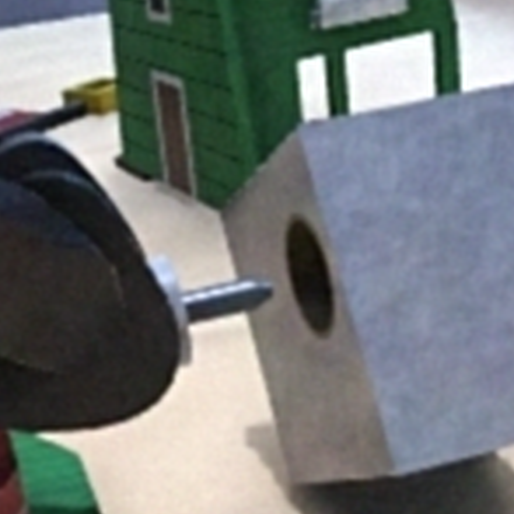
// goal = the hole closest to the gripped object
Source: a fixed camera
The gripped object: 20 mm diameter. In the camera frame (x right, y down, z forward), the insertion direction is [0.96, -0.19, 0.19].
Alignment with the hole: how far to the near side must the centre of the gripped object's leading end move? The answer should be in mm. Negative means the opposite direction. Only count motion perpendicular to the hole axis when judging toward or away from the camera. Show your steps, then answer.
Leading end at (271, 289), hole at (308, 276)
Gap along the axis ≈ 8.2 mm
Pushed straight in, it lands at (313, 280)
Its miss has a component of 4.0 px to the near side
Scale that way ≈ 1.84 px/mm
Offset = 4.0 / 1.84 = 2.2 mm
Answer: -2.2
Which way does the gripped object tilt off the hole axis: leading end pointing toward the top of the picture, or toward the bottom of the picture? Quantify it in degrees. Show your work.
Leading end at (271, 289)
10 mm back along its center line: (217, 302)
If it were straight, that would be at (218, 301)
The difference has a component of 0.1 px toward the bottom of the picture
At about 5.63 px/mm, that's 0.1 / 5.63 = 0.0 mm
Its back end leans asin(0.0 / 10) = 0° that way
Answer: 0°
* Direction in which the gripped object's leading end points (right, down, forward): [0.97, -0.21, 0.10]
